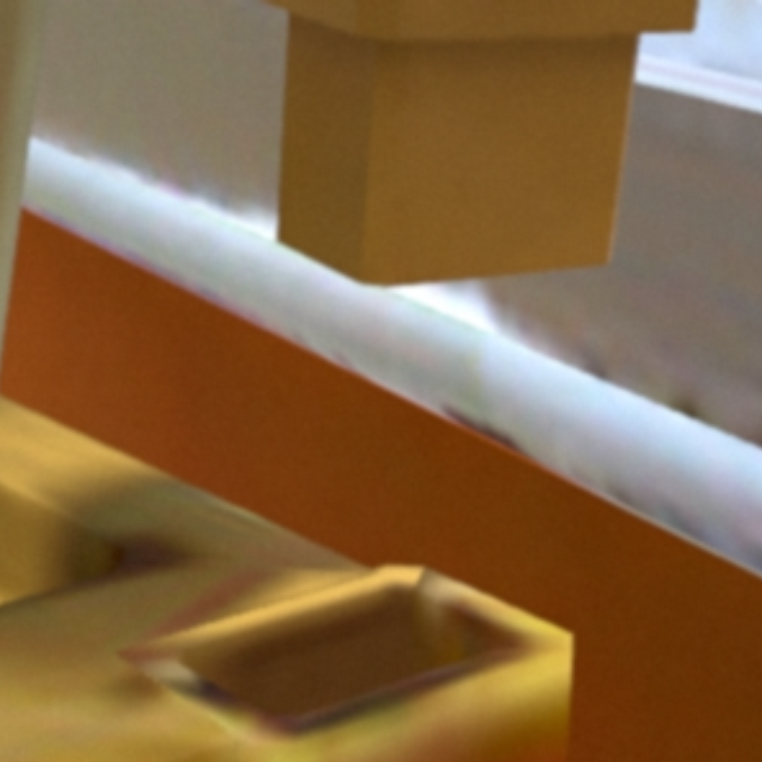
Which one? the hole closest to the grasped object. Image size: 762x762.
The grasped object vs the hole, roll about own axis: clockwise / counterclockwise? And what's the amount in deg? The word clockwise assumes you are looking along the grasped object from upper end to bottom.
5° clockwise
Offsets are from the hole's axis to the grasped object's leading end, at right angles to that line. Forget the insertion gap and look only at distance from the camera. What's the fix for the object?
Move it toward the camera.
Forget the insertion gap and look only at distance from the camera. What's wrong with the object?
Too far from the camera.
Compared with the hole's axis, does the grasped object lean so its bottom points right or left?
Left
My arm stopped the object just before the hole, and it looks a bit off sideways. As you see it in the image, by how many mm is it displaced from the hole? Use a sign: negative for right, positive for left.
-8 mm
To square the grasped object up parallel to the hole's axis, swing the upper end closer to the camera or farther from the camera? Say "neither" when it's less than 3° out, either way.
neither
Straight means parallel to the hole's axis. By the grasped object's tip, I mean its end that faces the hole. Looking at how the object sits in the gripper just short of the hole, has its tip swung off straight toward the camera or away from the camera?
Its tip has swung 2° away from the camera.
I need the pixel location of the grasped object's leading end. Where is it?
(446, 250)
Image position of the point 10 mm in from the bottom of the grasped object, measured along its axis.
(457, 130)
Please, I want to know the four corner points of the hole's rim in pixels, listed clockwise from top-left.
(163, 655), (401, 583), (523, 641), (280, 723)
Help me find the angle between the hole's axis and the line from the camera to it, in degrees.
66
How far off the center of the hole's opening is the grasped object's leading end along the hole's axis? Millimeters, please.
34 mm
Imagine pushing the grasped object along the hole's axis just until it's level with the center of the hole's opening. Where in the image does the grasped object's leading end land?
(438, 618)
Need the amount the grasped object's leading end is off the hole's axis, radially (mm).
11
